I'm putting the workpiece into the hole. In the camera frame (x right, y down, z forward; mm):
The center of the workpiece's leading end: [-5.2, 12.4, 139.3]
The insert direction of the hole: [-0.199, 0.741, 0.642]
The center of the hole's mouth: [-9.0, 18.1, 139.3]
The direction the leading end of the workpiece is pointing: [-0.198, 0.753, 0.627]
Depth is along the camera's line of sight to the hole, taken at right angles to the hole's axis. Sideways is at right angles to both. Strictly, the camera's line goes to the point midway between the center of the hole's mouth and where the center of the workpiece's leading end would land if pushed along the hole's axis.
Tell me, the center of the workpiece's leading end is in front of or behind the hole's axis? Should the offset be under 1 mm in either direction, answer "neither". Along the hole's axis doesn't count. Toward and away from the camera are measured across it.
Behind
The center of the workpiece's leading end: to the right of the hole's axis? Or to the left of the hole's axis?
Right
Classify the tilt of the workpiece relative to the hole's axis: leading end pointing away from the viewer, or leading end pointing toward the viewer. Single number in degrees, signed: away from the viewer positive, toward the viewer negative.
-1
